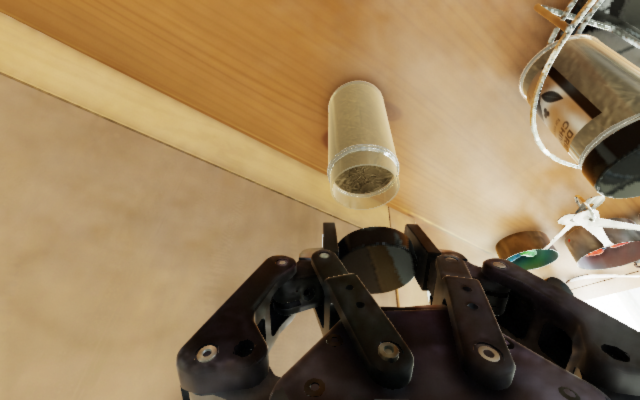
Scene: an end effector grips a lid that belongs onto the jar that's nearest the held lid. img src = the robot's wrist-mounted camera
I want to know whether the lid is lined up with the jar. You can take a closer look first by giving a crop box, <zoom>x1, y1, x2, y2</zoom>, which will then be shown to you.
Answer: <zoom>270, 150, 440, 320</zoom>
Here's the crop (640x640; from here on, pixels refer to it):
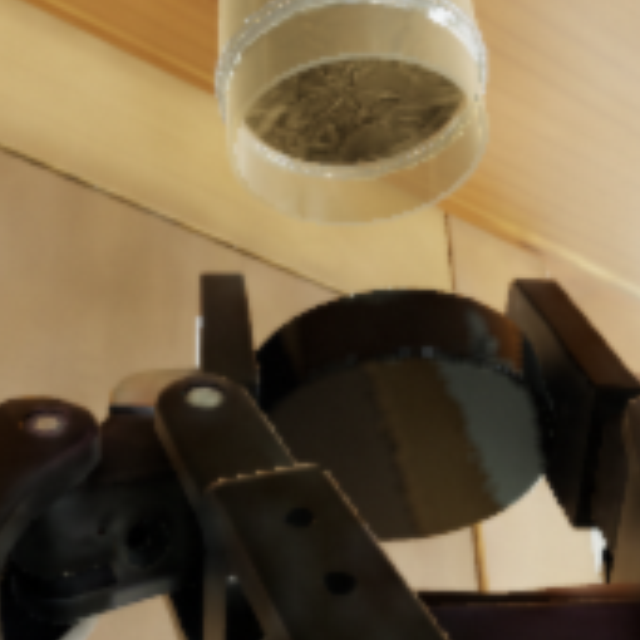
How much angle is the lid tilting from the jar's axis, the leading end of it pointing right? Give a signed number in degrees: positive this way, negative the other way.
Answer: -3
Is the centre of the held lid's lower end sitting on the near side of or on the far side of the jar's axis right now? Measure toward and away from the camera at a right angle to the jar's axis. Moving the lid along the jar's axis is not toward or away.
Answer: Far side
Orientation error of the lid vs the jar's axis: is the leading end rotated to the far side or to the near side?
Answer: Far side
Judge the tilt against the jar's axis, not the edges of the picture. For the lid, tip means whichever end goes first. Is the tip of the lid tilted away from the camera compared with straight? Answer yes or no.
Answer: yes
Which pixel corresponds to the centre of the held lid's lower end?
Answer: [387, 390]
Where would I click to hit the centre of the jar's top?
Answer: [356, 147]
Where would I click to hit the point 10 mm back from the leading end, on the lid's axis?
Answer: [397, 445]
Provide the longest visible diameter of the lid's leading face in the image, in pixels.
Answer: 299 px
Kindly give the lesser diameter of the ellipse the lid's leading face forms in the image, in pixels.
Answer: 189 px
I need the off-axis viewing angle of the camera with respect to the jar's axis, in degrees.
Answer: 48°
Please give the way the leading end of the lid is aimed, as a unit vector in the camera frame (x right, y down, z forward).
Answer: [0.01, -0.64, 0.77]
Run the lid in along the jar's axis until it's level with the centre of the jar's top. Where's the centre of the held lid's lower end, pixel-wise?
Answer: [370, 233]
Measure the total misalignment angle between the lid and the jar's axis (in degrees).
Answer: 11°
